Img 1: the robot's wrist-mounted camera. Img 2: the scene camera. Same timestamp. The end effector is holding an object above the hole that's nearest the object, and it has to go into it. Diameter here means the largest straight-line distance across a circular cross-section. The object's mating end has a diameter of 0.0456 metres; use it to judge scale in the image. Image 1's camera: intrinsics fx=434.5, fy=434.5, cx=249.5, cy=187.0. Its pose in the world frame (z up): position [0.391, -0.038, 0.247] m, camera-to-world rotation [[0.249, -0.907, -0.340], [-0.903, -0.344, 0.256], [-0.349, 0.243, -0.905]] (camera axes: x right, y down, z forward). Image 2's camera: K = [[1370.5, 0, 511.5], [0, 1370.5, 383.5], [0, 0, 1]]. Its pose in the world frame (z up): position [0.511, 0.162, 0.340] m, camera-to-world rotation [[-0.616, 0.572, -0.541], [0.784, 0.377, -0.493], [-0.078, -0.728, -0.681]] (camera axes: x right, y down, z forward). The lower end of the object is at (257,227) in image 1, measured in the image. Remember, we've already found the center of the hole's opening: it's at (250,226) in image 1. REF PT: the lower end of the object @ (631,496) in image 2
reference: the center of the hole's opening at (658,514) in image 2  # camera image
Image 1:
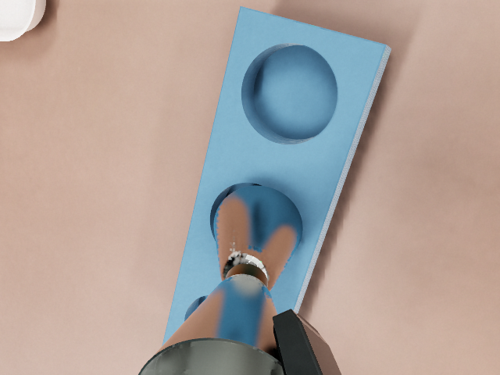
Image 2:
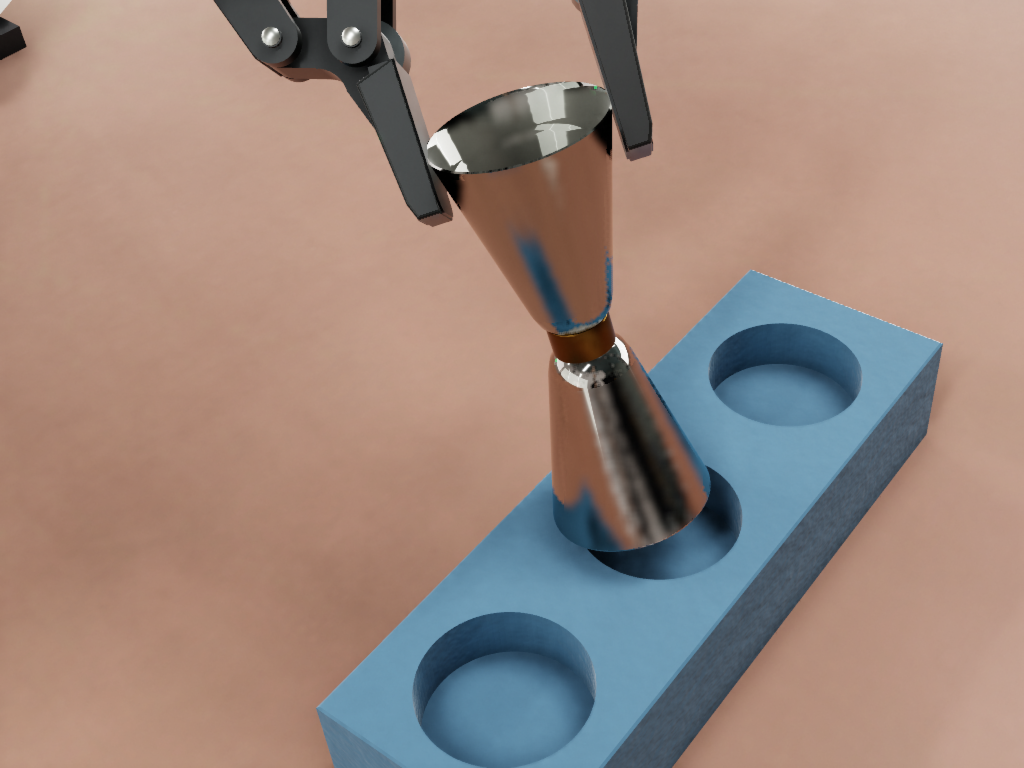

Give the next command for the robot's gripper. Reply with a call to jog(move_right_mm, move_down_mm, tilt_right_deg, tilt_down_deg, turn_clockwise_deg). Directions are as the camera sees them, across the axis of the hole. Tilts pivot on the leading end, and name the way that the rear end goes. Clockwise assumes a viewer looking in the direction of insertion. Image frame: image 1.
jog(-7.0, 2.7, -15, -4, 0)
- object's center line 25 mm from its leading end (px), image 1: (253,250)
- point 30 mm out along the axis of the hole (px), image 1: (228,246)
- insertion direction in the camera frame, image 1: [0.35, -0.24, 0.90]
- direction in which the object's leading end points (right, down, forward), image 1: [0.10, -0.32, 0.94]
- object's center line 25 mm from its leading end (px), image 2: (610,427)
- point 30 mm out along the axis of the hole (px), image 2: (657,441)
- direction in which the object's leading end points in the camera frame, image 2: [0.28, 0.80, 0.53]
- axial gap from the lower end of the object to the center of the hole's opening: 8 mm
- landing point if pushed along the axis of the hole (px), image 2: (631,515)
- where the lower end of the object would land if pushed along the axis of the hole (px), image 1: (262,222)
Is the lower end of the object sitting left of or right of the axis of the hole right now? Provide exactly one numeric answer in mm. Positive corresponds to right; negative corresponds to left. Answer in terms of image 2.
-8
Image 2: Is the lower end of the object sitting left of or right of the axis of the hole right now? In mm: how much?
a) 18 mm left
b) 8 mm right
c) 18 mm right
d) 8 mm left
d
